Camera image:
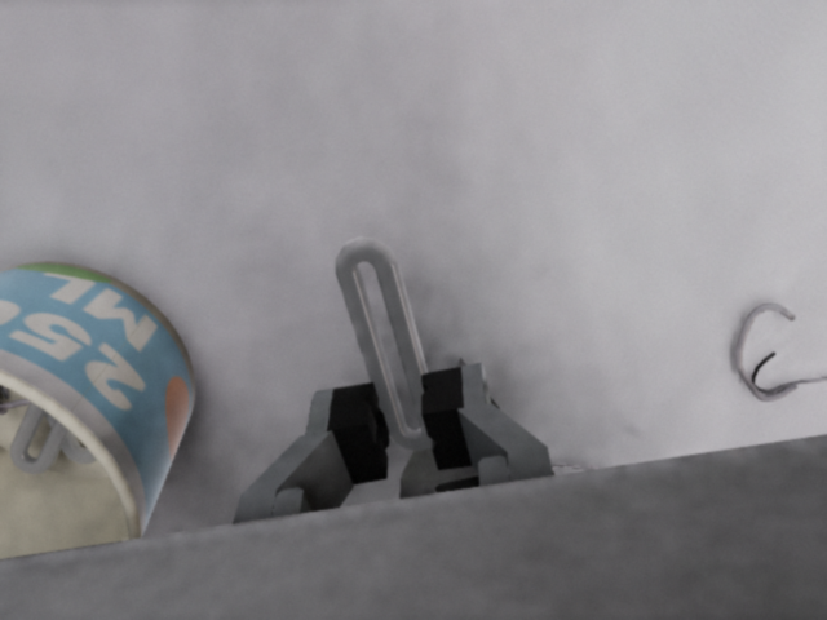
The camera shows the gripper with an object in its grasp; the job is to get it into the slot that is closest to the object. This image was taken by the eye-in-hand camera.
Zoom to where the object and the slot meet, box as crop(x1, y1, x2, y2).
crop(280, 230, 600, 550)
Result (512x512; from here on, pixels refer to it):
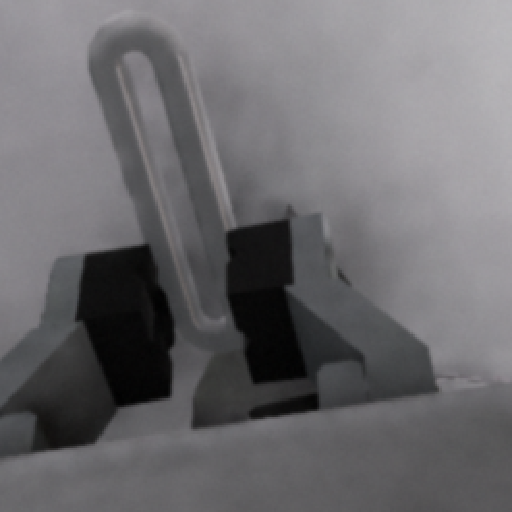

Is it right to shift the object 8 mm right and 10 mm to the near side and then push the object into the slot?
Not yet. Tilt the object's rear end 3.1 degrees left and 5.3 degrees to the far side, pivoting on its leading end. Twist it 10.1 degrees counterclockwise, as seen from its rear end. Then make that move, and push it straight in.

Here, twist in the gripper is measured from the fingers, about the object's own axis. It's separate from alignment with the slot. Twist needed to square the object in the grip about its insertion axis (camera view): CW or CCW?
CCW

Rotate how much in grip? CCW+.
+10.1°

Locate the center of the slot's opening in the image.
(296, 408)

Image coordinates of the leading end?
(223, 348)

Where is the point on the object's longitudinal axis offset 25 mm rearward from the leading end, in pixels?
(186, 223)

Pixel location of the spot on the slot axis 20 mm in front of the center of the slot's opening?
(260, 305)

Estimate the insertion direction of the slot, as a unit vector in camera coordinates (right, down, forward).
[0.29, 0.86, 0.41]

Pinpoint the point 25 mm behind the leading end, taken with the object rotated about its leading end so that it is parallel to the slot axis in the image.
(175, 218)

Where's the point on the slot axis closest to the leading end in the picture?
(282, 369)

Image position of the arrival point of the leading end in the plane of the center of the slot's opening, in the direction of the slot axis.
(237, 386)
